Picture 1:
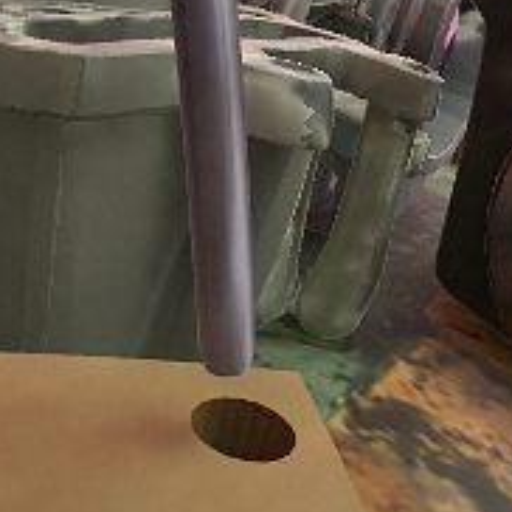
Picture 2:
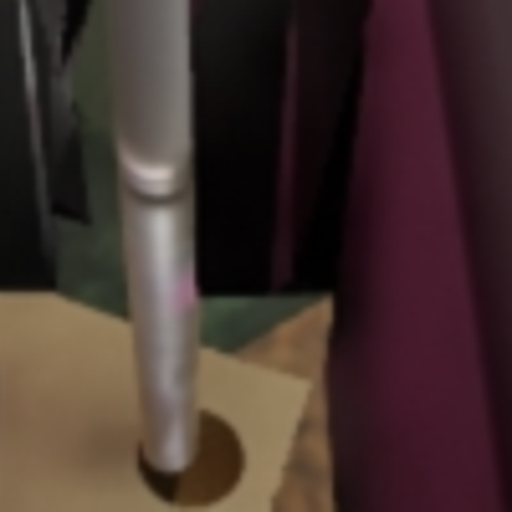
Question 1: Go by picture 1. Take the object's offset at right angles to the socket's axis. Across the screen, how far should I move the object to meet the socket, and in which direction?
3.0 mm to the right
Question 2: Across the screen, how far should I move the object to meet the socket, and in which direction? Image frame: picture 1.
3.0 mm to the right
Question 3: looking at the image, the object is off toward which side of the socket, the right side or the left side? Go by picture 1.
the left side
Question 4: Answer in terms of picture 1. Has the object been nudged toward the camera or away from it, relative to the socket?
Toward it
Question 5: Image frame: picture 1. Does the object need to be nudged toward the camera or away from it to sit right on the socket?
Away from it
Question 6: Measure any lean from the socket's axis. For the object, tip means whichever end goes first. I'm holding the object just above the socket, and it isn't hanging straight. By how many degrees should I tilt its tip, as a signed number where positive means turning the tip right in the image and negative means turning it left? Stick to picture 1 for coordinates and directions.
-13°
